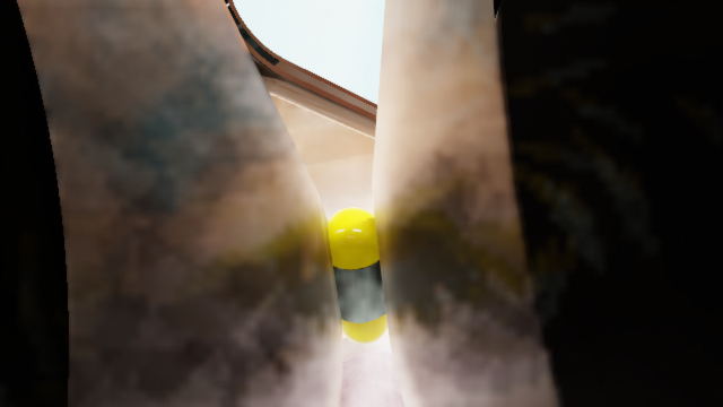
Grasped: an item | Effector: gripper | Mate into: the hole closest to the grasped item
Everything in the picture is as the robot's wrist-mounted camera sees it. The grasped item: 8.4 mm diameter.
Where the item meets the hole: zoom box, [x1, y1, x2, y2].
[240, 87, 560, 407]
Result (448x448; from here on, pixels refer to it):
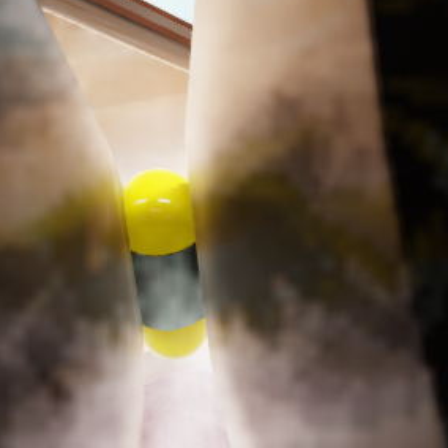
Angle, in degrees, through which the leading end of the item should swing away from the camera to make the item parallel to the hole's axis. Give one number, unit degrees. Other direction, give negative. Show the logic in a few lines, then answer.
Leading end at [177, 350]
20 mm back along its center line: [156, 190]
If it were straight, that would be at [158, 191]
The difference has a component of 1.2 px away from the camera
At about 5.55 px/mm, that's 1.2 / 5.55 = 0.2 mm
Its tail end leans asin(0.2 / 20) = 1° that way, so its leading end points towards the camera
=> 1
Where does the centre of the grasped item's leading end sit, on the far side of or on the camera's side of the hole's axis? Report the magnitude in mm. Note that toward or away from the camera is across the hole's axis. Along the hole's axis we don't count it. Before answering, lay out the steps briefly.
Leading end at [177, 350], hole at [188, 414]
Gap along the axis ≈ 6.1 mm
Pushed straight in, it lands at [182, 392]
Its miss has a component of 22.8 px away from the camera
Scale that way ≈ 6.84 px/mm
Offset = 22.8 / 6.84 = 3.3 mm
=> Far side, 3.3 mm
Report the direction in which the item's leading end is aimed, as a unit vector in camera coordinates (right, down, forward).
[0.11, 0.86, 0.49]
